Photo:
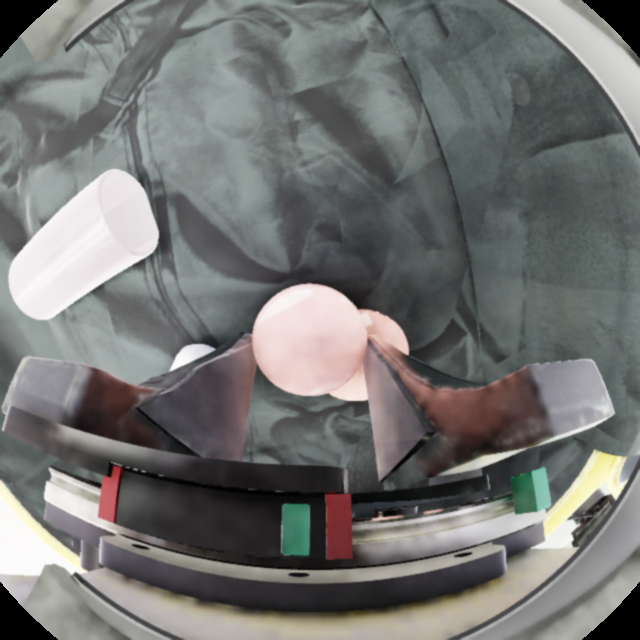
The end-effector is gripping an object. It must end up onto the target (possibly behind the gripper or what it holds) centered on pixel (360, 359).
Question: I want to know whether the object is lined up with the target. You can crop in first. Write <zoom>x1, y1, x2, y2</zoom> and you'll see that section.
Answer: <zoom>210, 140, 510, 440</zoom>
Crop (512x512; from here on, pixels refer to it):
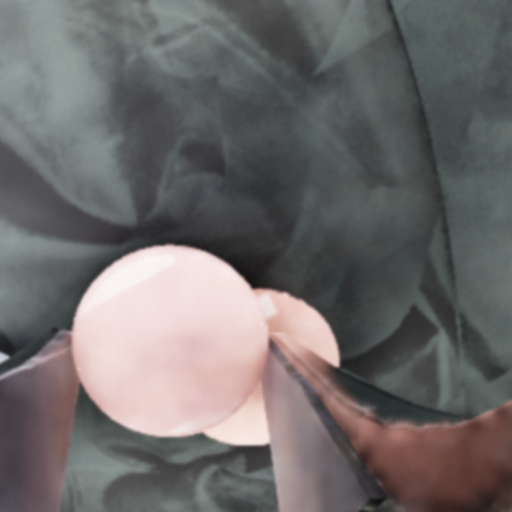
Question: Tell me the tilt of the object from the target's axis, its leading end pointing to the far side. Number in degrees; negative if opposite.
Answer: +6
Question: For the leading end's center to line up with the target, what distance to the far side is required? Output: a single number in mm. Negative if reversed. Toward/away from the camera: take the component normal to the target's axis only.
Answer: +21.2
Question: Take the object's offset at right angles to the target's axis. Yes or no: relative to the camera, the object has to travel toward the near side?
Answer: No
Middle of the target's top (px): (257, 374)
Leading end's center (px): (170, 340)
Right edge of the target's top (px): (339, 355)
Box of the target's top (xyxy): [170, 291, 339, 446]
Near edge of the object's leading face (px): (148, 247)
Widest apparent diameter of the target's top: 172 px
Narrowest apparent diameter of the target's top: 151 px
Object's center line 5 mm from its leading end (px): (170, 345)
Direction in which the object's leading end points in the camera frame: [-0.04, -0.20, 0.98]
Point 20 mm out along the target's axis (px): (268, 404)
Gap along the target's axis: 7.9 mm
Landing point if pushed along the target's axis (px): (170, 331)
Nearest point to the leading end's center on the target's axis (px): (261, 385)
